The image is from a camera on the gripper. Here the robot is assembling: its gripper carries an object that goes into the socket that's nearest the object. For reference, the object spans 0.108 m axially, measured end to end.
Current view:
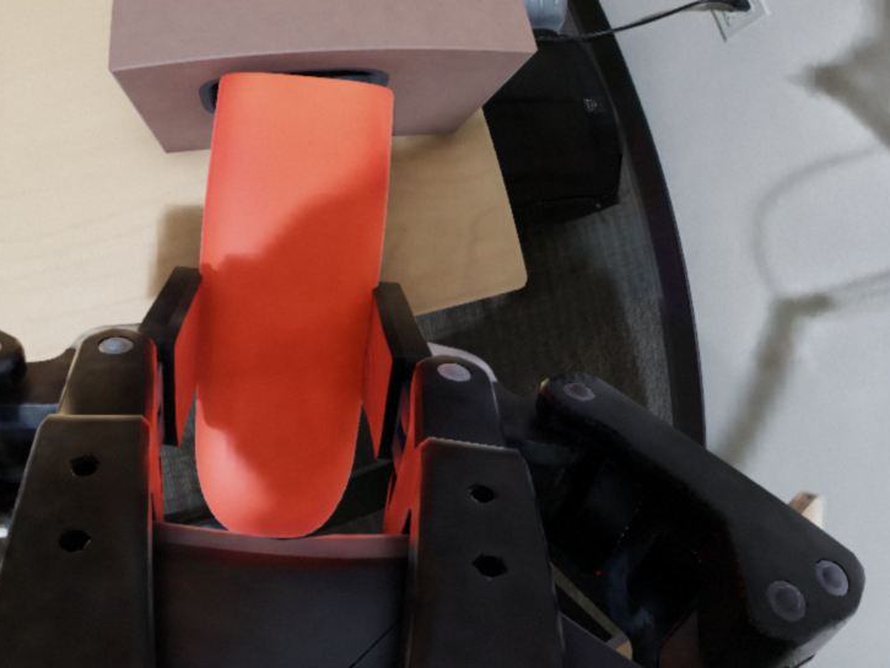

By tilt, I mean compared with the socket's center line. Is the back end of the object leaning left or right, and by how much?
Left, 10.2°
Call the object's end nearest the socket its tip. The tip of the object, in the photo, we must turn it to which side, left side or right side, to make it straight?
left
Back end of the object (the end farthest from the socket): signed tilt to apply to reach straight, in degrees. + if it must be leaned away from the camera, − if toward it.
-3.6°
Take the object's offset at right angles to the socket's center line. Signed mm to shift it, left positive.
3.0 mm
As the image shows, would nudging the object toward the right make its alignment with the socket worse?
Yes
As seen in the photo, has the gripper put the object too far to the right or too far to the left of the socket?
It has put it too far to the right.
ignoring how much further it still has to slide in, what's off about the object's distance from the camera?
it's too close
